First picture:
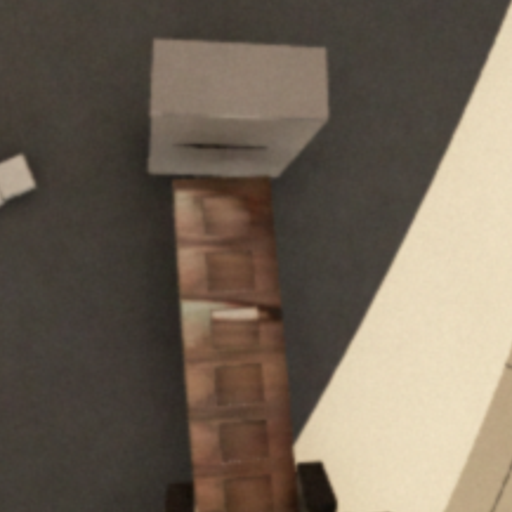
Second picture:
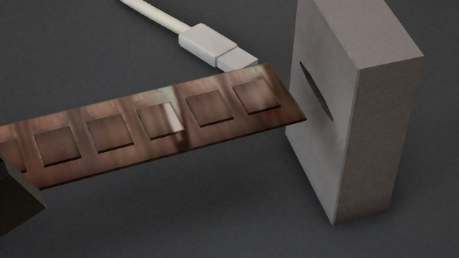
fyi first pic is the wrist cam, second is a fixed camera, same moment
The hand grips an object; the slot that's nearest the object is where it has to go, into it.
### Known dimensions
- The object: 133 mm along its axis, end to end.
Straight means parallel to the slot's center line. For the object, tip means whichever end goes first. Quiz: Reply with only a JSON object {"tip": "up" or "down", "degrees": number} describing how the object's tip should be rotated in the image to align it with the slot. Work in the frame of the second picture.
{"tip": "down", "degrees": 2}
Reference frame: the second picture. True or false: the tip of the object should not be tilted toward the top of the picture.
True
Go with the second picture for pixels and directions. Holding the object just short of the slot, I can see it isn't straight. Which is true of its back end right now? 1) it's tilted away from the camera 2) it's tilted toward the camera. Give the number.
2
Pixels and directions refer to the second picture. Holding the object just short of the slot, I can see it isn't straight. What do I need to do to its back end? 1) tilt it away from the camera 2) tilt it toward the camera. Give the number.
1
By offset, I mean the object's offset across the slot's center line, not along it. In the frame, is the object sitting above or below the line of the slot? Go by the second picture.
Above
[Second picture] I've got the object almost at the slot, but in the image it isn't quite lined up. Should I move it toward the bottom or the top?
bottom
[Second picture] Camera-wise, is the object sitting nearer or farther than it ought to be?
nearer
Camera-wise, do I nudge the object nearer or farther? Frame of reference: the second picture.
farther
